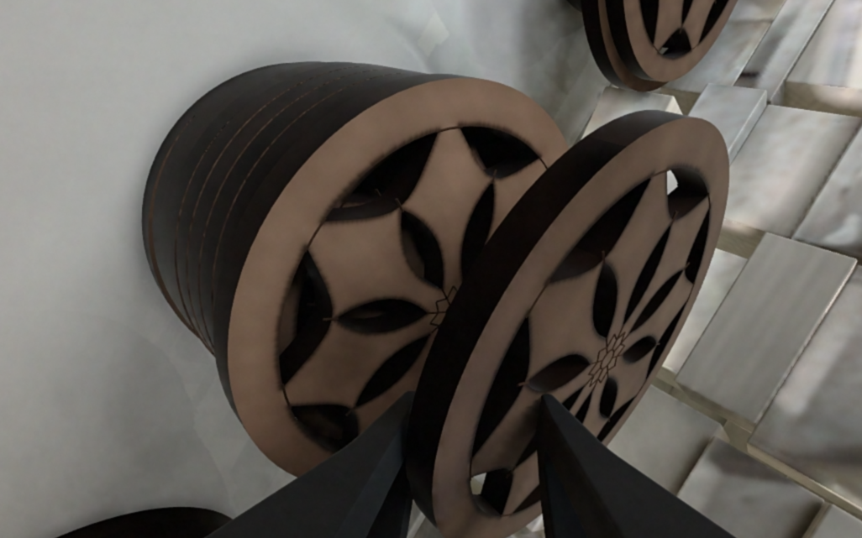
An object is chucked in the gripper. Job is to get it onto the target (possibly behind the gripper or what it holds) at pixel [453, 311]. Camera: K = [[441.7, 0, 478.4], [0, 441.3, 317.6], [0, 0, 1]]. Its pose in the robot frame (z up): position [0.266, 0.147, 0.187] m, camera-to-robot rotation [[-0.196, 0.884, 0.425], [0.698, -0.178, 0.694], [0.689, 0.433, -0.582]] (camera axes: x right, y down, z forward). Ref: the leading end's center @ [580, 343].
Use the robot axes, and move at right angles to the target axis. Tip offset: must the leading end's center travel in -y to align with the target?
yes
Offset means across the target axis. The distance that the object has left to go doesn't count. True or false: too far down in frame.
False
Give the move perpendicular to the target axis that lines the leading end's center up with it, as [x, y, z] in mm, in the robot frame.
[1.3, -22.4, 0.0]
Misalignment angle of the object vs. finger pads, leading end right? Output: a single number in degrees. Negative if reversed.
-45
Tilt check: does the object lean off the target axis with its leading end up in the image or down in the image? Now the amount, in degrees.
up, 1°
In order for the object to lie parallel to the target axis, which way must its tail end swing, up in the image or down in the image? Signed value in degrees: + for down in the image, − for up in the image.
-1
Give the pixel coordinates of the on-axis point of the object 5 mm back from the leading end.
[594, 351]
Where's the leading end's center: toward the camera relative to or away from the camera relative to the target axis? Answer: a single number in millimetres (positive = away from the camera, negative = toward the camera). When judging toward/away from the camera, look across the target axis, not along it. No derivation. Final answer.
19
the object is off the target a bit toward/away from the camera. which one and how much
away, 19 mm
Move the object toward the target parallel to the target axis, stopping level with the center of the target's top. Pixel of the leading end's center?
[499, 297]
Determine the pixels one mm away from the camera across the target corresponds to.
1.9
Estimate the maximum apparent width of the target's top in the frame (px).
447 px
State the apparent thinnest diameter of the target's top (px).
301 px
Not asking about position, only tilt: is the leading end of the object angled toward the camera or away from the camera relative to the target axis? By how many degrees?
toward, 1°
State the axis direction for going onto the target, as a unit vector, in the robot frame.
[0.00, 0.00, -1.00]
